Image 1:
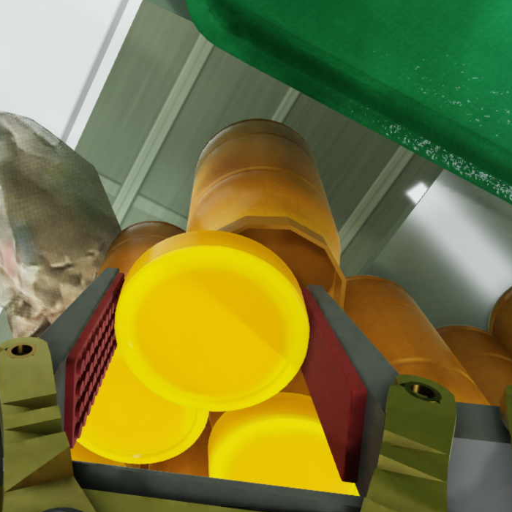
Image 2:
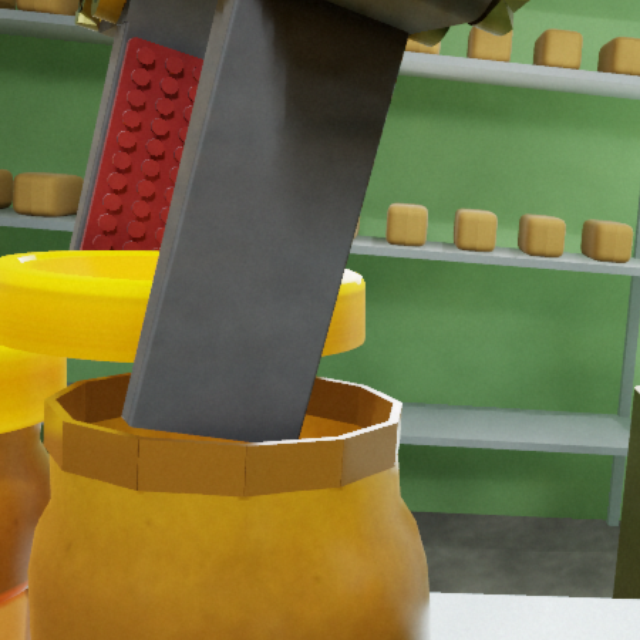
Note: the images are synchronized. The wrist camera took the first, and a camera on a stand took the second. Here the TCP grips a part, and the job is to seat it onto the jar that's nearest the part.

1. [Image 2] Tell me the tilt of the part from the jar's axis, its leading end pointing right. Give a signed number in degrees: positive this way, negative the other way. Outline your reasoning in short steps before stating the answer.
Leading end at x=184, y=331
10 mm back along its center line: x=185, y=271
If it were straight, that would be at x=186, y=271
The difference has a component of 1.2 px left
At about 6.46 px/mm, that's 1.2 / 6.46 = 0.2 mm
Its rear end leans asin(0.2 / 10) = 1° that way, so its leading end points right
Answer: +1

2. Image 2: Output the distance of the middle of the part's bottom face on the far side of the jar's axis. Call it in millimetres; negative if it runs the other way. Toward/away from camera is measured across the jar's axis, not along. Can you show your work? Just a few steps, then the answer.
Image 2: leading end at x=184, y=331, jar at x=233, y=401
Image 1: leading end at x=210, y=313, jar at x=265, y=295
Let g be the gap along the axis, d the offset away from image 2's camera, and s the offset to the right in image 2
s ≈ -8.0 mm
In image 2 it looks 11.2 mm out along the axis: 0.98 g + 0.22 d + 0.01 s = 11.2
In image 1 it looks -18.2 mm across the axis (right is positive): -0.86 d + 0.51 s = -18.2
Solving: g = 7.8 mm, d = 16.4 mm
Answer: +16.4

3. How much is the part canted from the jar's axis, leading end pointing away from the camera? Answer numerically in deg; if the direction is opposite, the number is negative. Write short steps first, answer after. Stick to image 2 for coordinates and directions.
Leading end at x=184, y=331
10 mm back along its center line: x=185, y=271
If it were straight, that would be at x=186, y=271
The difference has a component of 0.0 px away from the camera
At about 0.66 px/mm, that's 0.0 / 0.66 = 0.0 mm
Its rear end leans asin(0.0 / 10) = 0° that way
Answer: 0

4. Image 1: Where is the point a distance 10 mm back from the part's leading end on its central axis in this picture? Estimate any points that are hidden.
x=209, y=334

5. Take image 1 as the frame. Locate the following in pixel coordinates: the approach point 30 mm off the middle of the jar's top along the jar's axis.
x=278, y=359

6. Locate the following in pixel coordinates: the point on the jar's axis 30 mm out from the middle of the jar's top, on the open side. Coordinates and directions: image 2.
x=242, y=205

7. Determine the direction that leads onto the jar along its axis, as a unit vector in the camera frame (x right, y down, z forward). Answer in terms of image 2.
[-0.09, 0.99, 0.14]

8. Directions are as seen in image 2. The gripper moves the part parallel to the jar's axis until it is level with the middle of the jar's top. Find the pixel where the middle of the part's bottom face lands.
x=182, y=378

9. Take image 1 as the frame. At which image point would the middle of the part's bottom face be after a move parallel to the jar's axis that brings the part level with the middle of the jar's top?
x=210, y=299

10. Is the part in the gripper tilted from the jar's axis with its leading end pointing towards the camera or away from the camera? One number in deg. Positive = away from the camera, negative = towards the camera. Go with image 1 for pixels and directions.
-1

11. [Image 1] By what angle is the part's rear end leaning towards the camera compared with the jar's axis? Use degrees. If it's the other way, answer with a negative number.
-1
